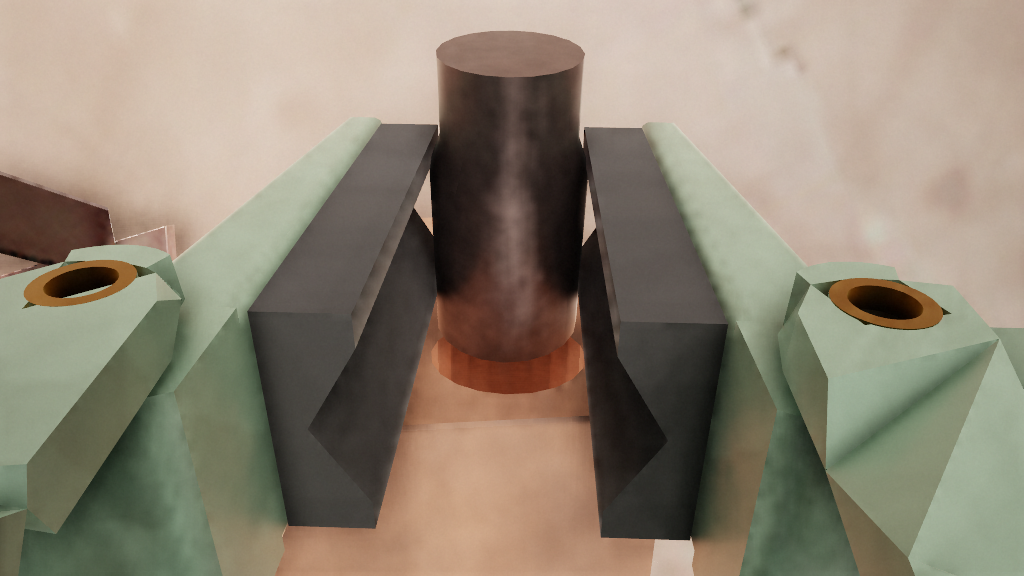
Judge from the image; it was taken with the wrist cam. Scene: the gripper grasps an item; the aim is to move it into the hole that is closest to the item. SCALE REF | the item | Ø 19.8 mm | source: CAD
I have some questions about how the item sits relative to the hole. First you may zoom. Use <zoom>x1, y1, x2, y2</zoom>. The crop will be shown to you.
<zoom>230, 0, 800, 570</zoom>
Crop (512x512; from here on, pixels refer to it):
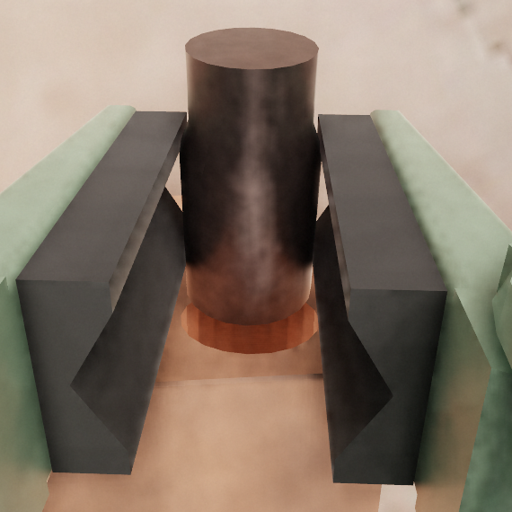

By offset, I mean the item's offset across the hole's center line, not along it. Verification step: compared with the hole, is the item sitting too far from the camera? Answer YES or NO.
YES

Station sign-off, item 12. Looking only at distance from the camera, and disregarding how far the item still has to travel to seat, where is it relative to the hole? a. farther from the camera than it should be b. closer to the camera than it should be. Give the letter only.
a

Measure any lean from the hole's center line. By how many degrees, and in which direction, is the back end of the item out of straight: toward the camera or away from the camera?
12°, toward the camera

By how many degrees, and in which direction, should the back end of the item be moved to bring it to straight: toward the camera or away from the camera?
12°, away from the camera

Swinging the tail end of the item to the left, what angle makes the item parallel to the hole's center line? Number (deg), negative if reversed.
0

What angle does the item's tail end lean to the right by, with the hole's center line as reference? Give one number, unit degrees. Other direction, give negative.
0

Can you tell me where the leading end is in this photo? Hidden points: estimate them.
x=248, y=284

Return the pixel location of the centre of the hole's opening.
x=249, y=317

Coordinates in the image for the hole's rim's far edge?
x=250, y=287

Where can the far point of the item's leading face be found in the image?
x=249, y=249

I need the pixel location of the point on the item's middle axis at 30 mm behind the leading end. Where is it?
x=251, y=106

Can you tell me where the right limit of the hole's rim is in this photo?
x=319, y=319

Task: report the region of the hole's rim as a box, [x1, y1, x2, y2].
[180, 287, 319, 354]

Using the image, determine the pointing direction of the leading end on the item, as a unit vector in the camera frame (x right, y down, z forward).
[-0.02, 0.82, 0.58]

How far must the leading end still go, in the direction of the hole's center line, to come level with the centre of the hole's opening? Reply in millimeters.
3.0 mm

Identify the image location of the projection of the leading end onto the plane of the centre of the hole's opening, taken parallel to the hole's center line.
x=248, y=301
